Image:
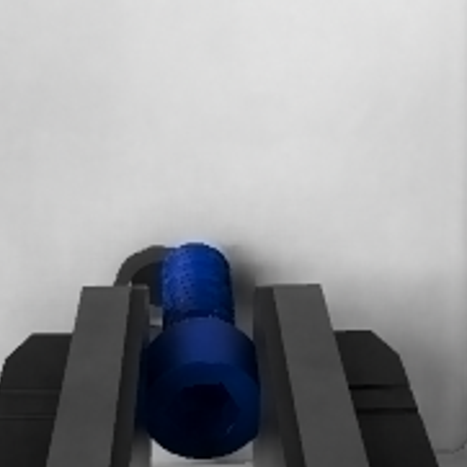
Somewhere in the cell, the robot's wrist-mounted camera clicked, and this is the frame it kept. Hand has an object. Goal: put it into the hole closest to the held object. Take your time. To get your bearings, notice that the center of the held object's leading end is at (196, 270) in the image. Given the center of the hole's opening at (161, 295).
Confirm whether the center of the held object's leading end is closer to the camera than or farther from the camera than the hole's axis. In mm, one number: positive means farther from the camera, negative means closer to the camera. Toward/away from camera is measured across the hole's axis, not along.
-4.5

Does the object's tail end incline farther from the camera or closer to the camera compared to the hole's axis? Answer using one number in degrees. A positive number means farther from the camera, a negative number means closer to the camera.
16

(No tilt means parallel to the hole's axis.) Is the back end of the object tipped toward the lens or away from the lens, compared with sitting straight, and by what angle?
Away from the lens, 16°

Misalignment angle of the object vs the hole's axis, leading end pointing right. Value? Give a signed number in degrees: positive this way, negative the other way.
-1
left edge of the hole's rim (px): (126, 294)
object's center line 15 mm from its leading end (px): (199, 340)
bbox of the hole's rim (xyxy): [127, 261, 196, 328]
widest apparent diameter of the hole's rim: 70 px
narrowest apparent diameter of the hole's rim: 66 px
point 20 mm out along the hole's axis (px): (158, 347)
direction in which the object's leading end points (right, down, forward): [-0.04, -0.51, 0.86]
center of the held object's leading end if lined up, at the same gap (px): (161, 305)
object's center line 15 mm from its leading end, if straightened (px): (197, 306)
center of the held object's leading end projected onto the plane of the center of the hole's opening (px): (195, 261)
